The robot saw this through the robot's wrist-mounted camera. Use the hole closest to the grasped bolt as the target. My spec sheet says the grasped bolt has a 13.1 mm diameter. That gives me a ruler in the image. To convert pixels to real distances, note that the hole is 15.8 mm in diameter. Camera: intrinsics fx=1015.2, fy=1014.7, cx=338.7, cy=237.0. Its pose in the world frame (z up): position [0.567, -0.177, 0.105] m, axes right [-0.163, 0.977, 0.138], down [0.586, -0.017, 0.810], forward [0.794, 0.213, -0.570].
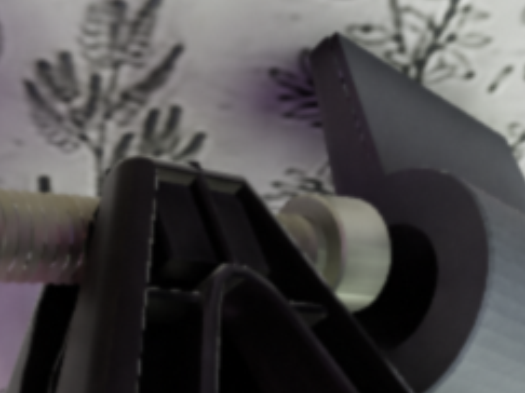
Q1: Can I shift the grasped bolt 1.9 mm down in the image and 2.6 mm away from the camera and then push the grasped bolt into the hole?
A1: Not yet. That move goes the wrong way. Swing the grasped bolt's tail end 14° up in the image and 7° away from the camera, pivoting on its leading end. Move the grasped bolt 1.9 mm down in the image and 2.6 mm towards the camera. Then push it straight in.

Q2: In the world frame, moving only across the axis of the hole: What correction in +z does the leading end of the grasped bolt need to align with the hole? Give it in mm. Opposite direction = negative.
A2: +3.2

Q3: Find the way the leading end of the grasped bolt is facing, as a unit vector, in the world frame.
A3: [0.47, 0.84, -0.26]

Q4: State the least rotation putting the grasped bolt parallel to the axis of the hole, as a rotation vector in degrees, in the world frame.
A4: [13, -9, -5]

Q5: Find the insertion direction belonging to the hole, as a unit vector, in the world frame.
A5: [0.57, 0.82, 0.00]
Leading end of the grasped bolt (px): (352, 255)
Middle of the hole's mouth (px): (385, 287)
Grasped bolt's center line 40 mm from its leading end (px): (36, 237)
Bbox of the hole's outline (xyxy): [338, 223, 437, 353]
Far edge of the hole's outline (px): (345, 269)
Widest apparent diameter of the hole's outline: 135 px
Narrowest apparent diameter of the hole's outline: 91 px
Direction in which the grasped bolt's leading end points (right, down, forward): [0.71, 0.05, 0.70]
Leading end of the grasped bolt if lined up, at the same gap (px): (359, 276)
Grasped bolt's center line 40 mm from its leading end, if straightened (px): (45, 119)
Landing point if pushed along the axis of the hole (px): (378, 266)
